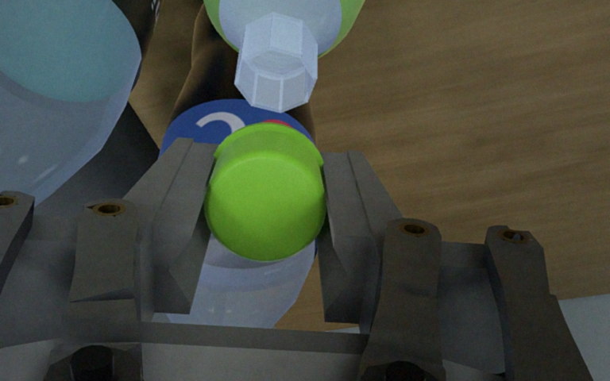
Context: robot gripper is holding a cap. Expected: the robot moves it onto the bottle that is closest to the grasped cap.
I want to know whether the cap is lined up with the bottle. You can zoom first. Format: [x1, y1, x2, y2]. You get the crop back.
[70, 0, 430, 360]
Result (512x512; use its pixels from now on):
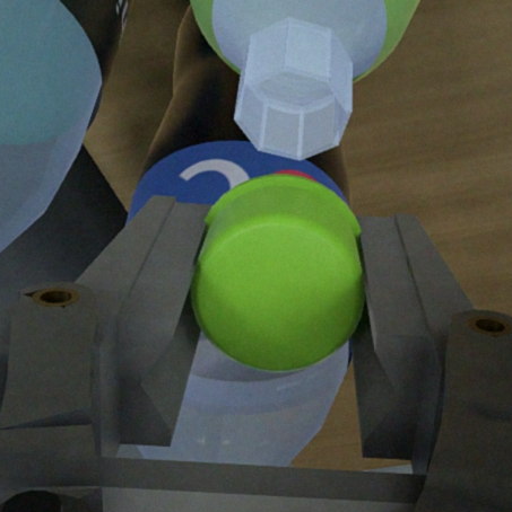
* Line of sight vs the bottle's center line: 37.6°
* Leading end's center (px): [281, 256]

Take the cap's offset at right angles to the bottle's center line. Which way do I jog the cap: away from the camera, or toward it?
toward

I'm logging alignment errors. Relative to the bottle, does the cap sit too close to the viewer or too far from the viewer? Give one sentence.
It sits too far from the viewer.
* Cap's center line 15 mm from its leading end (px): [279, 282]
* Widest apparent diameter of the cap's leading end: 169 px
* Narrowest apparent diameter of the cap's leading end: 158 px
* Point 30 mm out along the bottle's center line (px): [285, 206]
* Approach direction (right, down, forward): [0.01, -0.74, 0.67]
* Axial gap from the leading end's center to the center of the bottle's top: 0.0424 m
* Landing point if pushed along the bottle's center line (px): [291, 121]
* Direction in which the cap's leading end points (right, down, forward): [-0.03, -0.34, 0.94]
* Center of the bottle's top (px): [292, 115]

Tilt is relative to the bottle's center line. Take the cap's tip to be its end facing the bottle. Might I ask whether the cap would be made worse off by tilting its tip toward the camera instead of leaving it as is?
No

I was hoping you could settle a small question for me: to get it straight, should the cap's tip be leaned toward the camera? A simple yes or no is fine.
Yes
